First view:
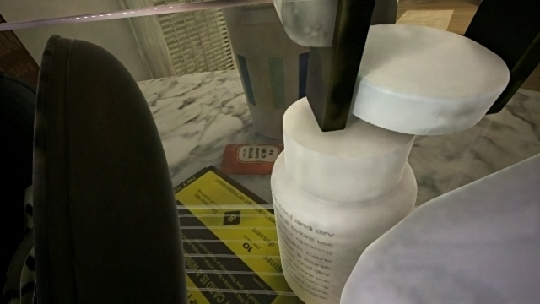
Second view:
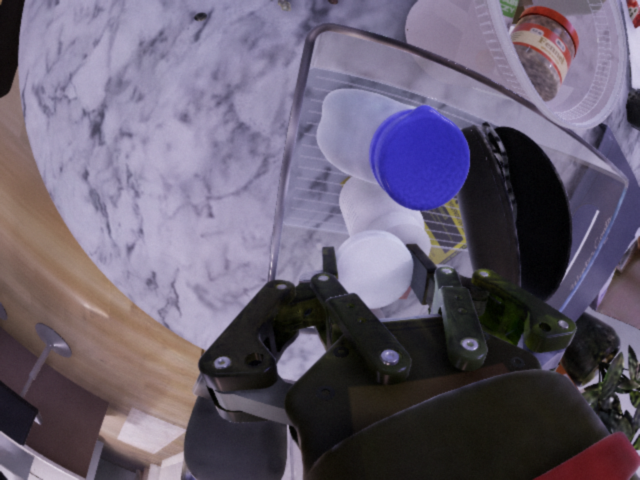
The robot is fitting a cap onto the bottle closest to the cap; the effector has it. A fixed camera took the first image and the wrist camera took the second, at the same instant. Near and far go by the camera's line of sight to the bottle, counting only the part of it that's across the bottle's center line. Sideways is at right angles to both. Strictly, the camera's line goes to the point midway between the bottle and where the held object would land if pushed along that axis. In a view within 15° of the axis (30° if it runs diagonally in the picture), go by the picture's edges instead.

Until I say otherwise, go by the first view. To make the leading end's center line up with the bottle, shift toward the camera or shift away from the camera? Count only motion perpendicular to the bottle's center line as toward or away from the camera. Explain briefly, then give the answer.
The first view: leading end at [401, 87], bottle at [345, 117]
The second view: leading end at [371, 266], bottle at [400, 253]
Let g be the gap along the axis, d the offset away from the first view's camera, and s the offset to the right in the first view
s ≈ 15.0 mm
In the first view it looks 10.5 mm out along the axis: 0.86 g + 0.51 d - 0.05 s = 10.5
In the second view it looks -19.1 mm across the axis (right is positive): -0.88 d - 0.47 s = -19.1
Solving: g = 5.0 mm, d = 13.7 mm
Answer: toward
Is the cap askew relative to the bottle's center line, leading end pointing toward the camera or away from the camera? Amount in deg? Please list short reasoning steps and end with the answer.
Leading end at [401, 87]
10 mm back along its center line: [413, 57]
If it were straight, that would be at [408, 56]
The difference has a component of 1.2 px toward the camera
At about 1.13 px/mm, that's 1.2 / 1.13 = 1.1 mm
Its rear end leans asin(1.1 / 10) = 6° that way, so its leading end points away from the camera
Answer: away, 6°
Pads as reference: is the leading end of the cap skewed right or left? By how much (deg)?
0°
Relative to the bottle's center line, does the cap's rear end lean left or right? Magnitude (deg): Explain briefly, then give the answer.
Leading end at [401, 87]
10 mm back along its center line: [413, 57]
If it were straight, that would be at [408, 56]
The difference has a component of 4.7 px right
At about 3.74 px/mm, that's 4.7 / 3.74 = 1.3 mm
Its rear end leans asin(1.3 / 10) = 7° that way, so its leading end points left
Answer: right, 7°
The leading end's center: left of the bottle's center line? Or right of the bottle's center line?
right
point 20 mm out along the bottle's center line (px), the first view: [352, 53]
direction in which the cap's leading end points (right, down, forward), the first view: [0.02, 0.69, 0.73]
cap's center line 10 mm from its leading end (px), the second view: [374, 274]
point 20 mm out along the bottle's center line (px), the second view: [411, 272]
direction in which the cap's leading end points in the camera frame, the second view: [-0.02, -0.36, 0.93]
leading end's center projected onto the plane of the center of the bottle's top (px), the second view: [369, 261]
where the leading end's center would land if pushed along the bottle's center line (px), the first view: [397, 101]
